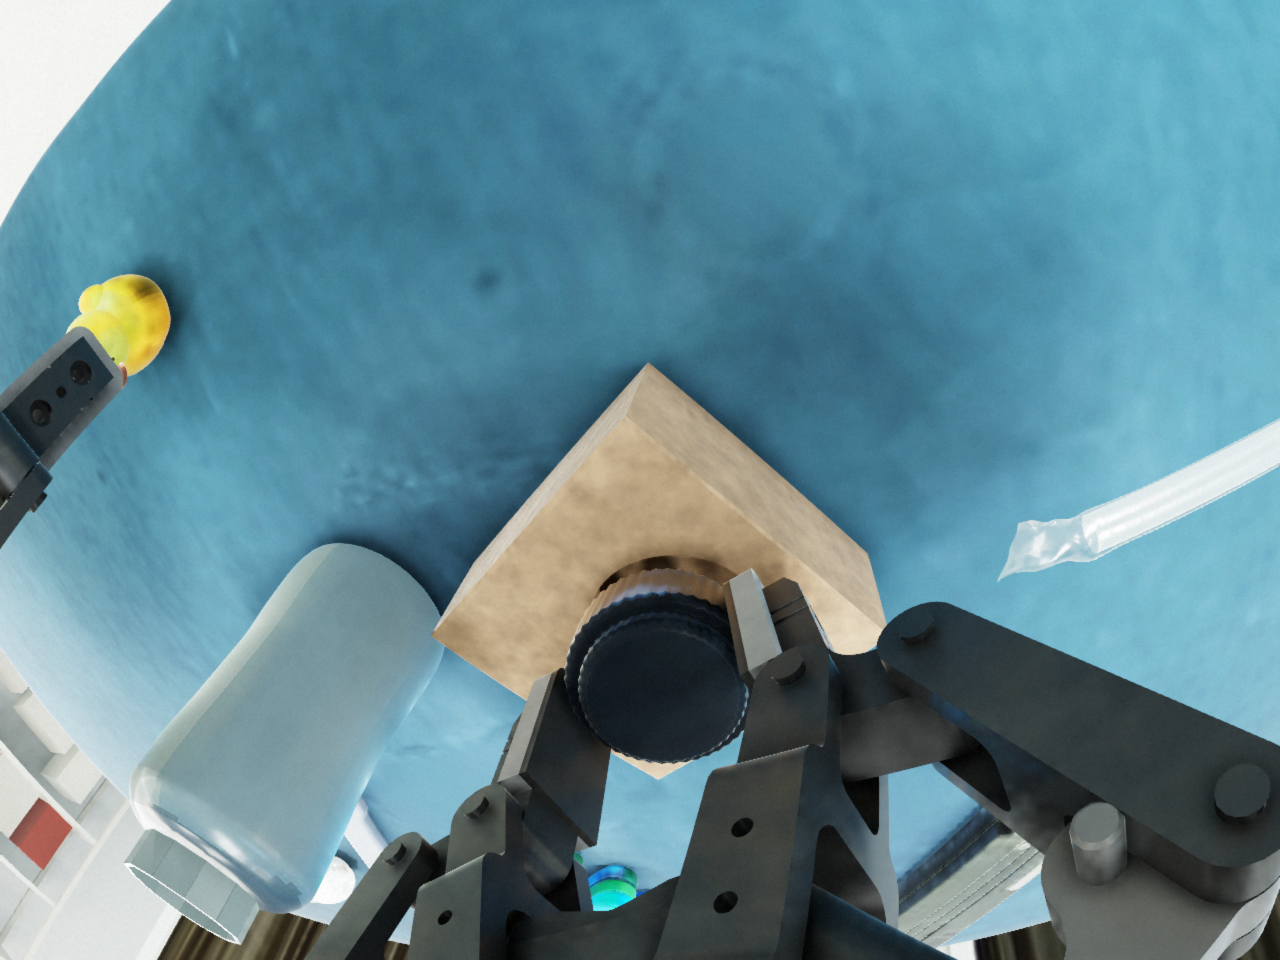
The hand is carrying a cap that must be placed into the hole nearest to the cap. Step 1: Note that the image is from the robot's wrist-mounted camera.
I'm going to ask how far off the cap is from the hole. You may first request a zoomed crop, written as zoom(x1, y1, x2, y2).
zoom(520, 480, 820, 780)
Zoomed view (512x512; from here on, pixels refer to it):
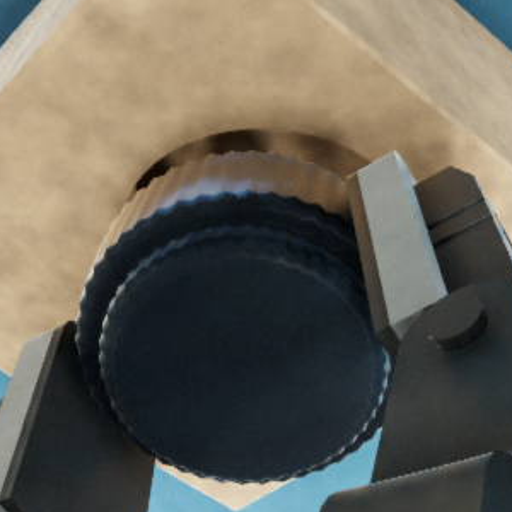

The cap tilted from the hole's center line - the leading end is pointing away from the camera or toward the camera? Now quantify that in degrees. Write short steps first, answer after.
If it were straight, the cap would be seen about 45° from end-on
It's seen about 28° from end-on
Its rear end leans 45 - 28 = 17° toward the camera, so its leading end points away from the camera
Answer: 17 degrees away
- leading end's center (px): [250, 294]
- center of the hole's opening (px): [270, 253]
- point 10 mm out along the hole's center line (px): [263, 303]
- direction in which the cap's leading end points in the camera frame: [0.09, -0.21, 0.97]
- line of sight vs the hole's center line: 42 degrees
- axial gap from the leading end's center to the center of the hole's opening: 8.7 mm
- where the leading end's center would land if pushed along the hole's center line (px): [257, 251]
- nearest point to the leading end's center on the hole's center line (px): [264, 297]
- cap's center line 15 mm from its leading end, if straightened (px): [237, 378]
